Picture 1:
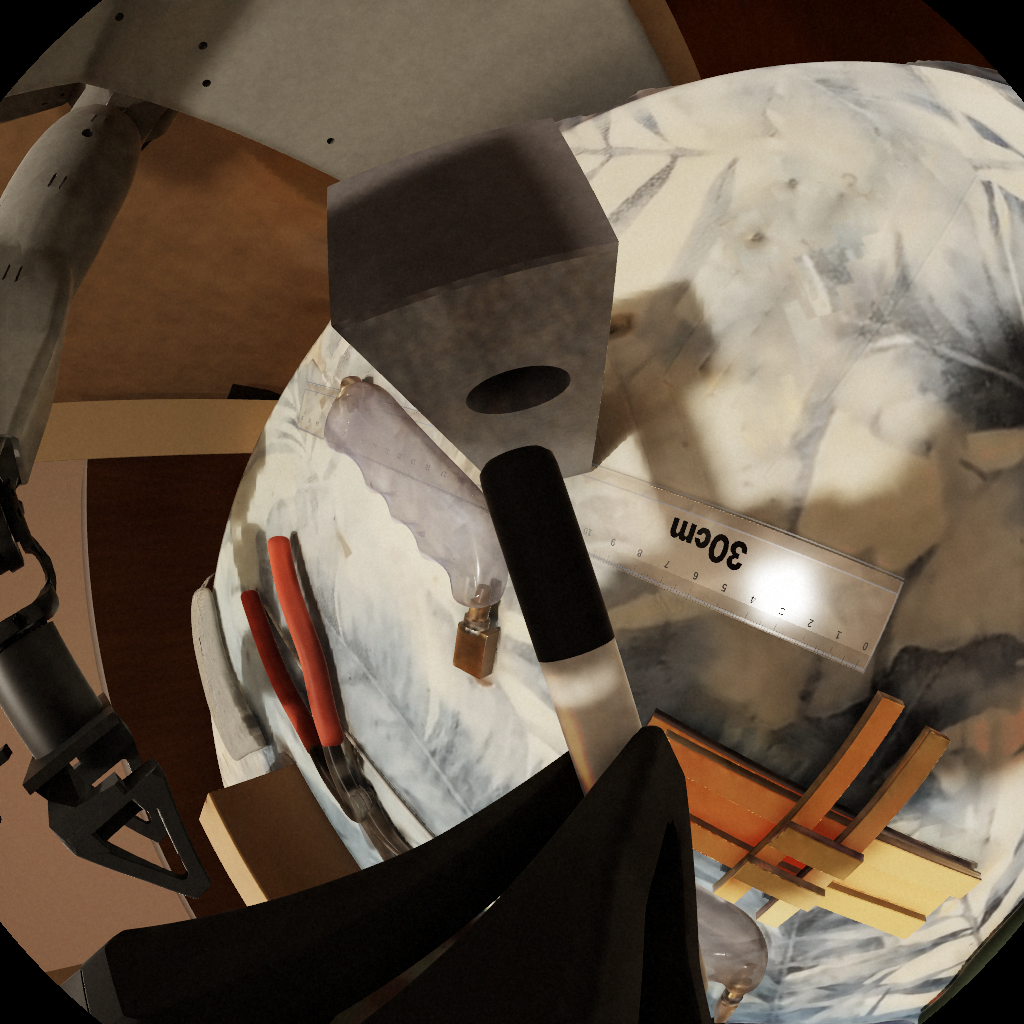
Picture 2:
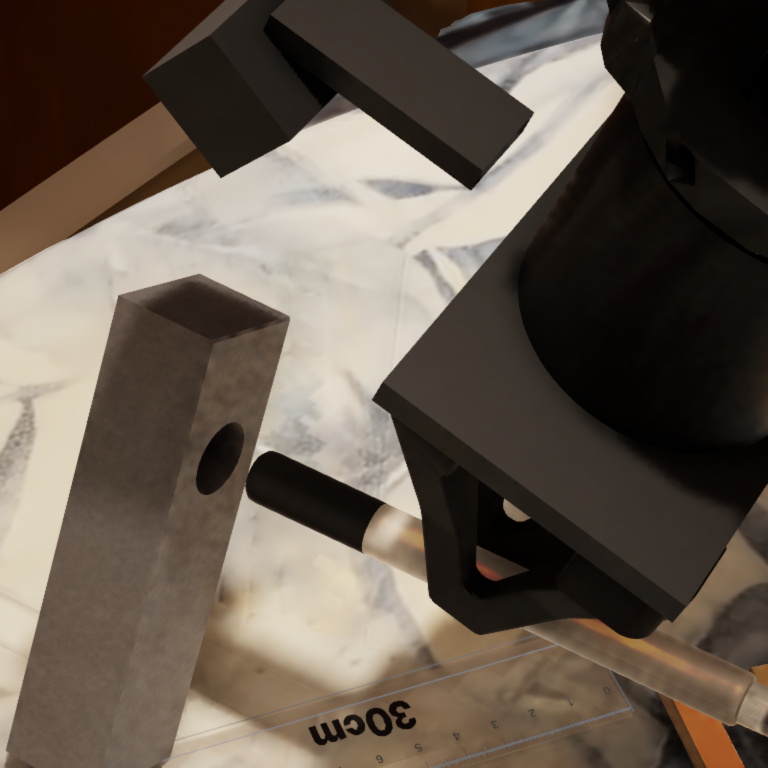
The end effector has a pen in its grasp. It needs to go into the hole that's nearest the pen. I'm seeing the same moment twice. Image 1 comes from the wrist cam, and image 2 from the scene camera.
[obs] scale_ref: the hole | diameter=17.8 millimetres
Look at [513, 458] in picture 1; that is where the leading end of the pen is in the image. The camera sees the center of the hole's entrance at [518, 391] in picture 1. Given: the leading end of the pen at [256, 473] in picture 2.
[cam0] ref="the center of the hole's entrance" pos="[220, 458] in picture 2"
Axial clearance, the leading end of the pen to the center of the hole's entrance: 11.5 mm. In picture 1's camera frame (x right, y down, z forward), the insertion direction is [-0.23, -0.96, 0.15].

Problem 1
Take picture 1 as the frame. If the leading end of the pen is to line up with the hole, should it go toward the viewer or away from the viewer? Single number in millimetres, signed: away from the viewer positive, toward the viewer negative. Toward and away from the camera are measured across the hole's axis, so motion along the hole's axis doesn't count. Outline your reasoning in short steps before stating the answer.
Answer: Picture 1: leading end at [513, 458], hole at [518, 391]
Picture 2: leading end at [256, 473], hole at [220, 458]
Let g be the gap along the axis, d the offset away from picture 1's camera, and s the offset to the right in picture 1
s ≈ -3.4 mm
In picture 1 it looks 9.7 mm out along the axis: 0.92 g + 0.39 d + 0.01 s = 9.7
In picture 2 it looks -0.8 mm across the axis (down is positive): 0.92 d - 0.39 s = -0.8
Solving: g = 11.6 mm, d = -2.3 mm
Final answer: 2.3
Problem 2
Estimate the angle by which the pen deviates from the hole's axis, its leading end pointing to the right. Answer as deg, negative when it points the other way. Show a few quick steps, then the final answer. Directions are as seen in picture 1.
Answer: Leading end at [513, 458]
30 mm back along its center line: [575, 644]
If it were straight, that would be at [559, 649]
The difference has a component of 16.7 px to the right
At about 6.69 px/mm, that's 16.7 / 6.69 = 2.5 mm
Its tail end leans asin(2.5 / 30) = 5° that way, so its leading end points to the left
Final answer: -5
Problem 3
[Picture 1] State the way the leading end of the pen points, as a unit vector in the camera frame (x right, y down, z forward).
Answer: [-0.31, -0.94, 0.15]
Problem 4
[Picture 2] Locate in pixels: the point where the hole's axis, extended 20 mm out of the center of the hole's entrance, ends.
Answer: [292, 495]
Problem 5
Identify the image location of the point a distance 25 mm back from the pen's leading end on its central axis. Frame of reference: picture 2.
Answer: [354, 518]
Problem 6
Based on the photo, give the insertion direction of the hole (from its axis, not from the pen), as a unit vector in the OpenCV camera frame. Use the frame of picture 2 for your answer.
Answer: [-0.83, -0.40, 0.40]
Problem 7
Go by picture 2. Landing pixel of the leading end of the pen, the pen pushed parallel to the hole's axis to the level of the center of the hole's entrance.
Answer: [215, 451]
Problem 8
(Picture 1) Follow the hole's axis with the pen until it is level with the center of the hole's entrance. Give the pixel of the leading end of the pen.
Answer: [497, 391]
